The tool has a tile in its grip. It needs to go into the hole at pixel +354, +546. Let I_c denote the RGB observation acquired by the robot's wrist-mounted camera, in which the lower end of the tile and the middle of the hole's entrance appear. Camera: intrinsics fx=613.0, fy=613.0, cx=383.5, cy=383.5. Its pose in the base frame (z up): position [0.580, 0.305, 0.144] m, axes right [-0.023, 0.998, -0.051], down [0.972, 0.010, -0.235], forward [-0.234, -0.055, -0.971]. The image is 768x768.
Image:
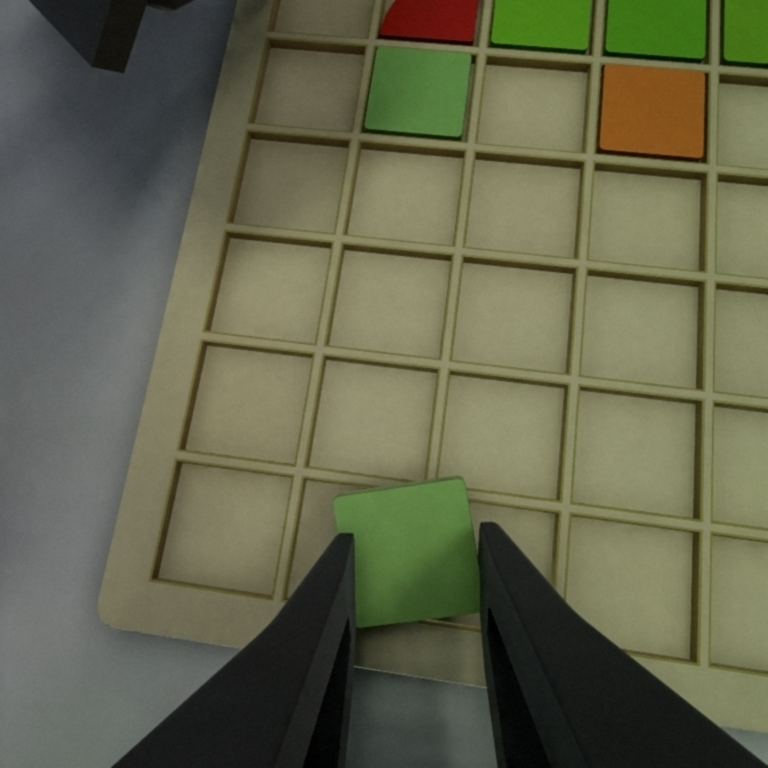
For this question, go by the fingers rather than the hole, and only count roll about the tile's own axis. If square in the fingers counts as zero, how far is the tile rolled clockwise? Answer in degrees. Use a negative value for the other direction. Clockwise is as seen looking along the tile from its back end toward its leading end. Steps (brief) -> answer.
Across its leading end, its midline runs from (345, 557) to (474, 539)
Square in the fingers, that would run from (344, 547) to (475, 549)
So it's rolled about 9° counterclockwise
=> -9
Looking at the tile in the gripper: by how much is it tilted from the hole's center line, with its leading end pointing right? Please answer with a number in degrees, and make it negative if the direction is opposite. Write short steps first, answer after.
Leading end at (409, 548)
10 mm back along its center line: (405, 564)
If it were straight, that would be at (408, 549)
The difference has a component of 3.3 px left
At about 5.74 px/mm, that's 3.3 / 5.74 = 0.6 mm
Its back end leans asin(0.6 / 10) = 3° that way, so its leading end points right
=> 3
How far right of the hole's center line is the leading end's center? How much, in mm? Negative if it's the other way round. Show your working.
Leading end at (409, 548), hole at (354, 546)
Gap along the axis ≈ 15.2 mm
Pushed straight in, it lands at (410, 546)
Its miss has a component of 55.9 px right
Scale that way ≈ 4.64 px/mm
Offset = 55.9 / 4.64 = 12.0 mm
=> 12.0
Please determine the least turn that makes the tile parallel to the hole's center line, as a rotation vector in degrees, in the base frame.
[-3, -15, 0]
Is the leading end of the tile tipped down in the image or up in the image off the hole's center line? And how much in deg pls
up, 15°
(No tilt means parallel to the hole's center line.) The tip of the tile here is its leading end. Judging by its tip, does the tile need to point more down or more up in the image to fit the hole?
down
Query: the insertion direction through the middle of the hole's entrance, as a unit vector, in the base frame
[0.00, 0.00, -1.00]
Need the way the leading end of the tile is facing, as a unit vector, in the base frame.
[-0.26, 0.05, -0.97]
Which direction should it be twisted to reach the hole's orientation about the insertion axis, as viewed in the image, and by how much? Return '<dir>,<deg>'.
clockwise,16
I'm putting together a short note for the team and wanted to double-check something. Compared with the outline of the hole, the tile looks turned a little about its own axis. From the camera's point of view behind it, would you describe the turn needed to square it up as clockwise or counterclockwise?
Clockwise
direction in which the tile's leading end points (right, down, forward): [0.11, -0.02, 0.99]
